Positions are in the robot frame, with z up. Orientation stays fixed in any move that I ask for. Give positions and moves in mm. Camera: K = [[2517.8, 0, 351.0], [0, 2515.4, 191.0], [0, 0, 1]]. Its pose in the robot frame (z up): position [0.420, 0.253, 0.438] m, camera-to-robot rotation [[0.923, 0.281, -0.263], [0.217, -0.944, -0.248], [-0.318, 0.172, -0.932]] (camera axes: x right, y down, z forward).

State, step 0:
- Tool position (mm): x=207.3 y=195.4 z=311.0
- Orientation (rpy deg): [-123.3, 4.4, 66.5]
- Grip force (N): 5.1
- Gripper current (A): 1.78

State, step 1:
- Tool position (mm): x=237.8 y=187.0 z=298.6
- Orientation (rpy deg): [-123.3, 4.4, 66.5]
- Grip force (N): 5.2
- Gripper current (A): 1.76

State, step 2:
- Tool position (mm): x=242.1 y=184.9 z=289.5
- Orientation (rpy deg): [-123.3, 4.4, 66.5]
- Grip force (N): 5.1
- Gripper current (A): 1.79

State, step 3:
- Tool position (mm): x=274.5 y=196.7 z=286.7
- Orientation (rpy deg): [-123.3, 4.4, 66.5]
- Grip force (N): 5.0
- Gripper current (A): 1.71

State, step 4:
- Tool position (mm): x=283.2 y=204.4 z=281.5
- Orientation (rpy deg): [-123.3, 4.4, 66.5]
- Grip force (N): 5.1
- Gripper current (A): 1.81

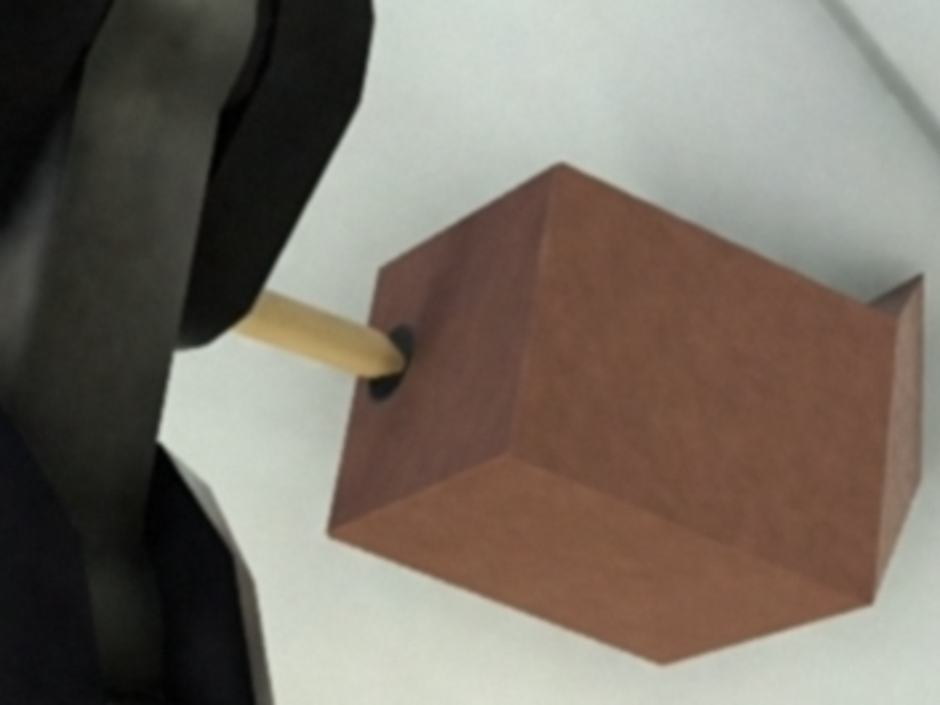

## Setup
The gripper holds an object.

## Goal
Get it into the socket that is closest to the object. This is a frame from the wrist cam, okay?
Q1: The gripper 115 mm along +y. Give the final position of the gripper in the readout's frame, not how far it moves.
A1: x=283.2 y=319.4 z=281.5
